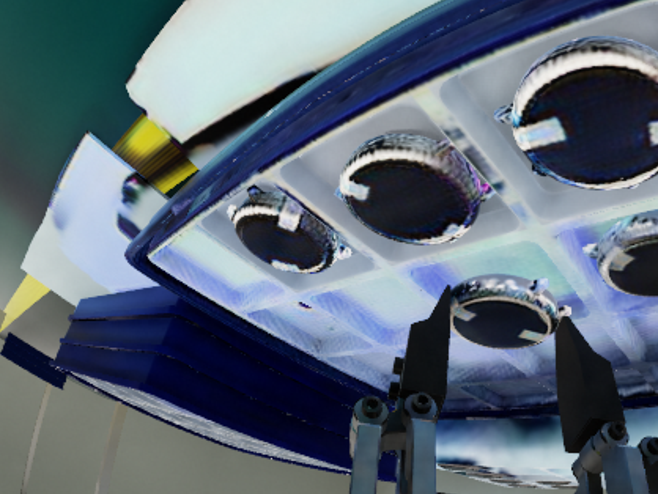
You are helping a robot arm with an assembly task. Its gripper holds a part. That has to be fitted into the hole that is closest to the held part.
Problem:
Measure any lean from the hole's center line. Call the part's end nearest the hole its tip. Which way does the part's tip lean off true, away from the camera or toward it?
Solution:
Away
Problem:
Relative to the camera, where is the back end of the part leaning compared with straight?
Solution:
Toward the camera
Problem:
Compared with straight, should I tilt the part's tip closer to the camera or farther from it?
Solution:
Closer to the camera.
